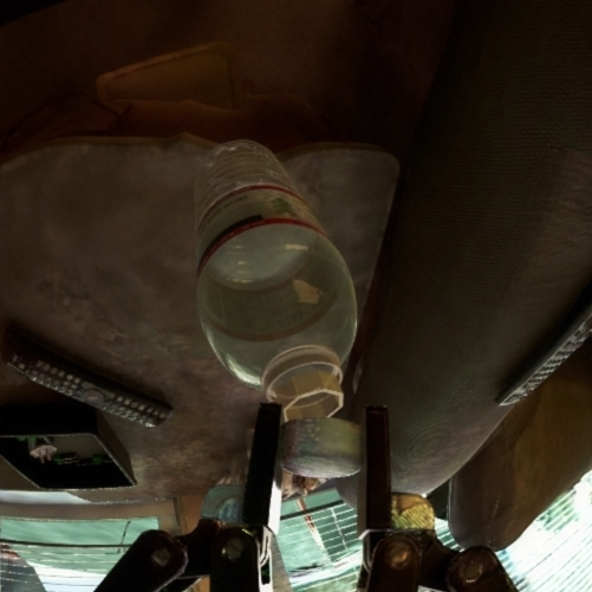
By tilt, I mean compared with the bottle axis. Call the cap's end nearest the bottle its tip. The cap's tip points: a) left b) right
b
